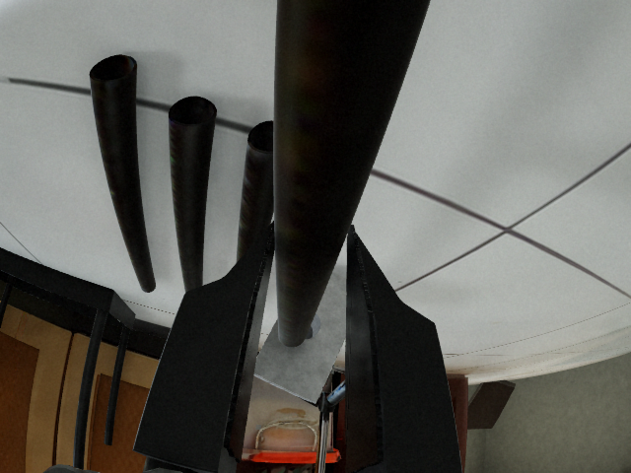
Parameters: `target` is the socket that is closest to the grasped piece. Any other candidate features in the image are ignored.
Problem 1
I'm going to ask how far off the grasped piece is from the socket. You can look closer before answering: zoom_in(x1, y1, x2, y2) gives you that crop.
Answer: zoom_in(230, 280, 330, 380)
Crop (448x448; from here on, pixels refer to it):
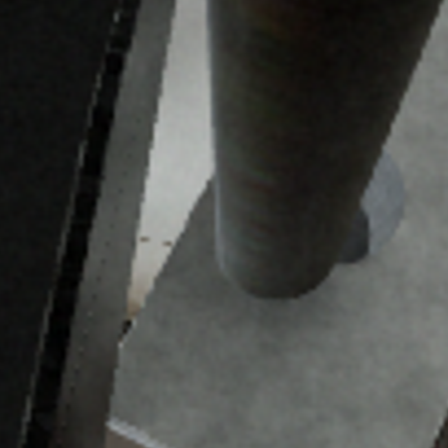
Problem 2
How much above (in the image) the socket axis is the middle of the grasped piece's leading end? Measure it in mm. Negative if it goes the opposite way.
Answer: -8.1
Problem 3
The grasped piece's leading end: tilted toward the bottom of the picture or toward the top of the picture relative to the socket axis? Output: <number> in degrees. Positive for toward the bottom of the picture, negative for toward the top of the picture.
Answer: 1.0
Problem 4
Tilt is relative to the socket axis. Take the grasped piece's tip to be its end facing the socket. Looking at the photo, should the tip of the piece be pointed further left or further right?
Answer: It should be pointed further left.
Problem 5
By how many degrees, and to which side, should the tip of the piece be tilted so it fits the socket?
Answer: 3.5° to the left
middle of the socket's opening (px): [331, 196]
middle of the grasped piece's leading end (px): [277, 243]
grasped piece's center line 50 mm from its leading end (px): [291, 161]
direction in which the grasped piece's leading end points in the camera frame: [-0.10, 0.49, 0.87]
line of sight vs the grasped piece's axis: 10.8 degrees
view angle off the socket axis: 13.8 degrees
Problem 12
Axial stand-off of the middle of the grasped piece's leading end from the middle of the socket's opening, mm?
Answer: Unclear from nearly end-on: roughly 0 to 15 mm. A side view would settle it.
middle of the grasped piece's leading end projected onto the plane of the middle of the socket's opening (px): [275, 246]
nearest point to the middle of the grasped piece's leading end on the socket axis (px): [334, 192]
